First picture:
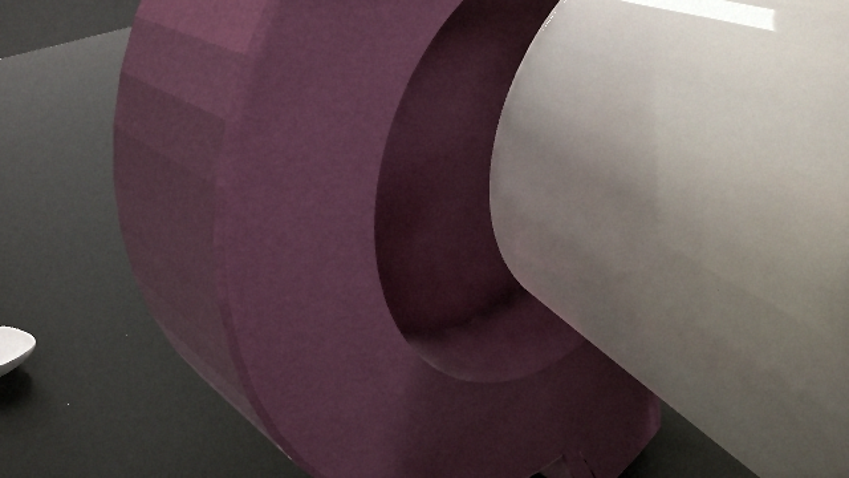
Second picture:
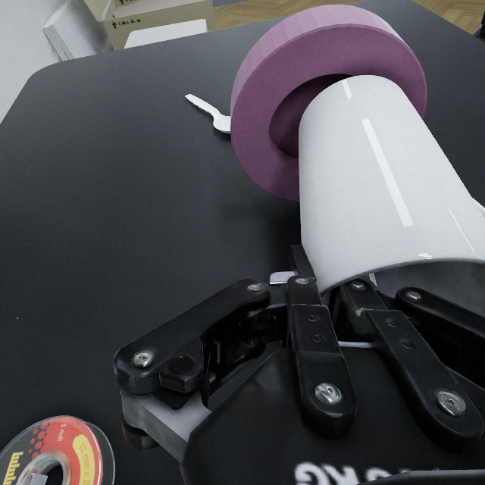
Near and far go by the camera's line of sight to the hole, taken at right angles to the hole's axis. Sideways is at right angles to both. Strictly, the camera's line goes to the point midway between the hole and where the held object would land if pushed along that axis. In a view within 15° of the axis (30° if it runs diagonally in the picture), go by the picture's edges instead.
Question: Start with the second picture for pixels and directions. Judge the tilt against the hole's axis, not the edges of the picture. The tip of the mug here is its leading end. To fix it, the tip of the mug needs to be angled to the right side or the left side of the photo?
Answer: It needs to be angled to the left side.

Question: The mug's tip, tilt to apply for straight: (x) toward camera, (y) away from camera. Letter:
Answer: y

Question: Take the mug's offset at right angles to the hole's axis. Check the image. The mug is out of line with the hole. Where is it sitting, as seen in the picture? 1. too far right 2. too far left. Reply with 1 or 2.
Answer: 1
